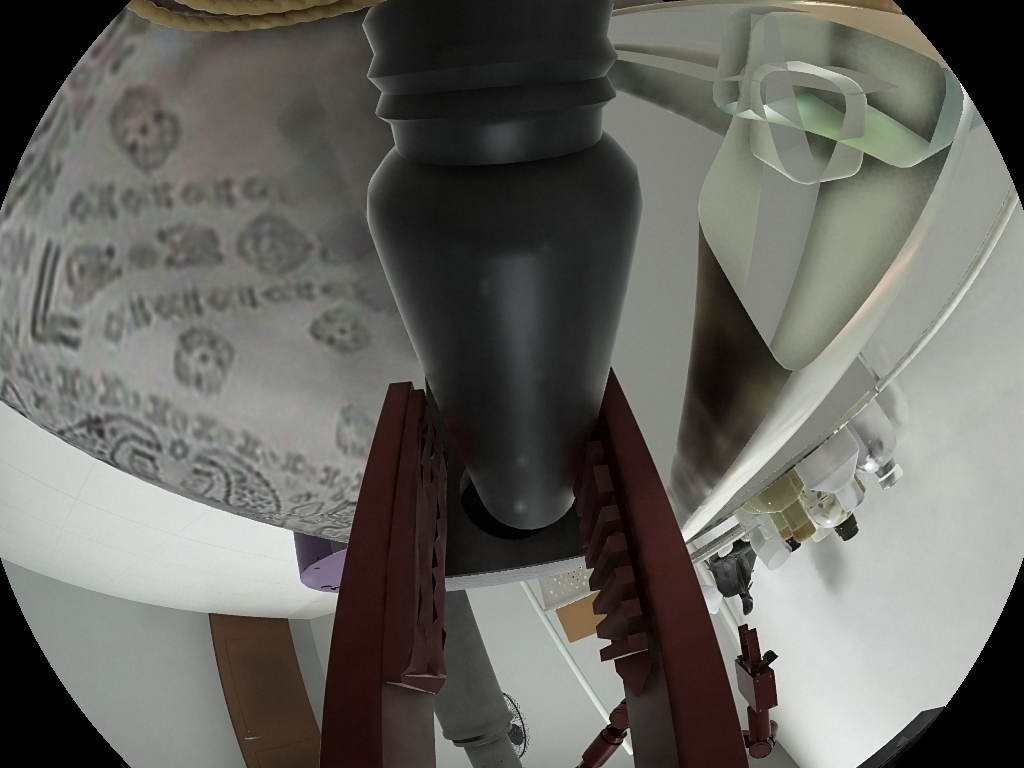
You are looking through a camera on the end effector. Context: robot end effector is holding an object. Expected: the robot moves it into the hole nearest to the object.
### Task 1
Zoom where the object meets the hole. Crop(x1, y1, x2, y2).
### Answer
crop(390, 170, 870, 650)
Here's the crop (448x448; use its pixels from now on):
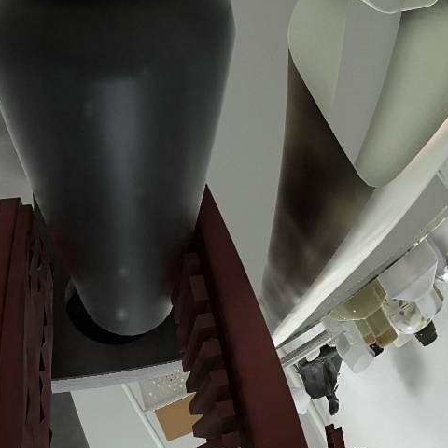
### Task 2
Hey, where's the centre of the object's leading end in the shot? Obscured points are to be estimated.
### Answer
[129, 292]
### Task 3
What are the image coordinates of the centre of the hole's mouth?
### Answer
[112, 299]
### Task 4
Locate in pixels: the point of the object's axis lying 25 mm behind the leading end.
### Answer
[125, 247]
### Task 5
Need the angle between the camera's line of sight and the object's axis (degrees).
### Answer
20
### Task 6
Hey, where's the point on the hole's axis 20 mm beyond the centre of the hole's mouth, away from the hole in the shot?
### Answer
[125, 263]
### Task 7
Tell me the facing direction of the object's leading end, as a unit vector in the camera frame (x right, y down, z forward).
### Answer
[0.06, 0.57, 0.82]
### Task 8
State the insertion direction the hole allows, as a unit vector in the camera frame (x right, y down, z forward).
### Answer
[-0.13, 0.63, 0.77]
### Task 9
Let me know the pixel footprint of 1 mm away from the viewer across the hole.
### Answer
3.5
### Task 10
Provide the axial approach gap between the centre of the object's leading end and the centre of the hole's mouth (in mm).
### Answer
4.5
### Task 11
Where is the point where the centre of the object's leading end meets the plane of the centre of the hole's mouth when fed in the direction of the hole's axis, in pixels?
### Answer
[126, 299]
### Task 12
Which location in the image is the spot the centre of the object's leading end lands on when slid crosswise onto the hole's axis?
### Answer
[115, 292]
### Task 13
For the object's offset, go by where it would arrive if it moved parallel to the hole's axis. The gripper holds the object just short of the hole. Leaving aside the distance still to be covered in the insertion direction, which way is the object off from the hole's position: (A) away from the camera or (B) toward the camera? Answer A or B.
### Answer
A
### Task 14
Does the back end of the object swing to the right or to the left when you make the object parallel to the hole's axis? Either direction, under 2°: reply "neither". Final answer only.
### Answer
Right
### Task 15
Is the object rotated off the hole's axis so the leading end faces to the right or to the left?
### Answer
Right
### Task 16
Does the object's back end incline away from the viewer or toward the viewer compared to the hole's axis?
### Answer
Toward
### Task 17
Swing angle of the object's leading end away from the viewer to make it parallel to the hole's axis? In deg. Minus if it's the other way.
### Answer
-8
